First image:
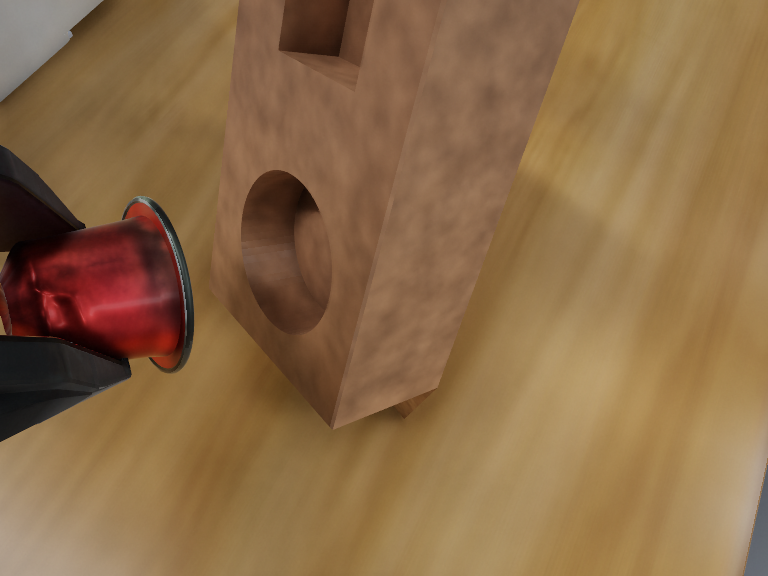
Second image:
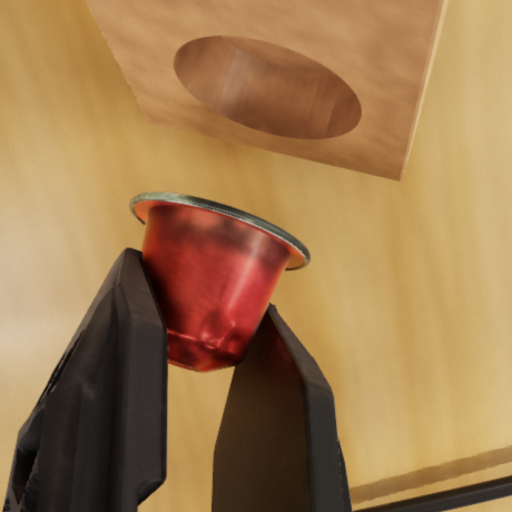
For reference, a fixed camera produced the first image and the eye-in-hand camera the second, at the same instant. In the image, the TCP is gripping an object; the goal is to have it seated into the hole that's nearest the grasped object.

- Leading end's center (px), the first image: [157, 285]
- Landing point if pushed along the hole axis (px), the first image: [276, 265]
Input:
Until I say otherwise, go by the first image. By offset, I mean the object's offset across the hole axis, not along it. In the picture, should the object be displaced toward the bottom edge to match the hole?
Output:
No
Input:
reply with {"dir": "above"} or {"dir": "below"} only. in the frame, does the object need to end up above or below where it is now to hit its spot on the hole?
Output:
{"dir": "above"}
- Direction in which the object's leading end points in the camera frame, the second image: [0.29, -0.93, 0.22]
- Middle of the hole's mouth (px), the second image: [266, 92]
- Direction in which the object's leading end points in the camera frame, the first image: [0.75, -0.17, 0.64]
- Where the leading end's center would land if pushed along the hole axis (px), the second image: [262, 100]
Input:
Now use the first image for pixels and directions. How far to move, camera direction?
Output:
3.3 mm toward the camera.
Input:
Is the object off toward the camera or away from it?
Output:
away
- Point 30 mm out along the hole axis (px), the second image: [222, 231]
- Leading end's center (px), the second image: [221, 229]
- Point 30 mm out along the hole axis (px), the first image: [154, 273]
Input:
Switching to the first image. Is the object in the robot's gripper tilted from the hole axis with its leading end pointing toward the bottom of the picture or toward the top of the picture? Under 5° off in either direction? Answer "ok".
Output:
ok
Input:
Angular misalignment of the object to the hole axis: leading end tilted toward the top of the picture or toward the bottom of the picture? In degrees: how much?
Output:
0°
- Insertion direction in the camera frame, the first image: [0.75, -0.17, 0.64]
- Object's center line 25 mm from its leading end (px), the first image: [20, 308]
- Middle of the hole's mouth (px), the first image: [282, 254]
